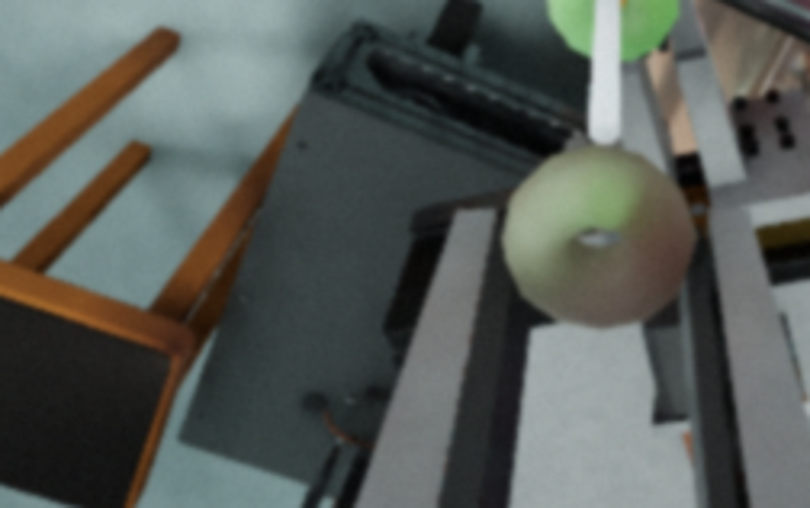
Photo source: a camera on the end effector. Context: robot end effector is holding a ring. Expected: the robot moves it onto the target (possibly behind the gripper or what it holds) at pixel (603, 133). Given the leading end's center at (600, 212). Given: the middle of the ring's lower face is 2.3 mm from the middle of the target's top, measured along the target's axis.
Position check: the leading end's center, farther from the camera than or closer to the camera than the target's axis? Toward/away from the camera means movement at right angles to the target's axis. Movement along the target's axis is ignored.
Farther

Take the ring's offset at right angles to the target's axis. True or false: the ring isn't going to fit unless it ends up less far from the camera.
True

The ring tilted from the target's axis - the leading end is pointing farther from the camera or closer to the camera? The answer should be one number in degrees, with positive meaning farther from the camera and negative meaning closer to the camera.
4.5

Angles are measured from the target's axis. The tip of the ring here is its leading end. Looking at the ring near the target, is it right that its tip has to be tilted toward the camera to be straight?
Yes
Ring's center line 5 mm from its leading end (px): (598, 245)
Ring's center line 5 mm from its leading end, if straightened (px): (598, 249)
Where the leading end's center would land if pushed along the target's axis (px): (600, 197)
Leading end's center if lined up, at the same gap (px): (602, 147)
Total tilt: 4.5°
